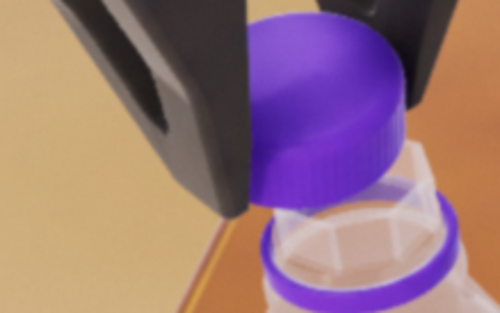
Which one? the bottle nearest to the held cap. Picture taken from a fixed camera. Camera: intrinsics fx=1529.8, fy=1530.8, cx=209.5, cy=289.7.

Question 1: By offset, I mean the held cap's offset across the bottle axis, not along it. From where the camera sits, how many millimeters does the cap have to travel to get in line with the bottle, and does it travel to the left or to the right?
5.5 mm, to the right
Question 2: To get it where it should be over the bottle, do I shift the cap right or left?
right
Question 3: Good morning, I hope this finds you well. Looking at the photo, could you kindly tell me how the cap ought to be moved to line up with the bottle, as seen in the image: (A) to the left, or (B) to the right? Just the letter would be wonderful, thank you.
B
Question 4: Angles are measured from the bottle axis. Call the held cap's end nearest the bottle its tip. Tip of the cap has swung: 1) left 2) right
1
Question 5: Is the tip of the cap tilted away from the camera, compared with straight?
Yes
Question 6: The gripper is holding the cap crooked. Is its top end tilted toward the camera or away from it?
toward
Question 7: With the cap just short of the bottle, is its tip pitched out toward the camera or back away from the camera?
Back away from the camera
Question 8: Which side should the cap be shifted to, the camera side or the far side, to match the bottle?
The camera side, 4.7 mm.
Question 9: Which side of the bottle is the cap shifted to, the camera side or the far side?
The far side, 4.7 mm.
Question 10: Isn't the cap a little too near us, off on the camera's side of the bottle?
No
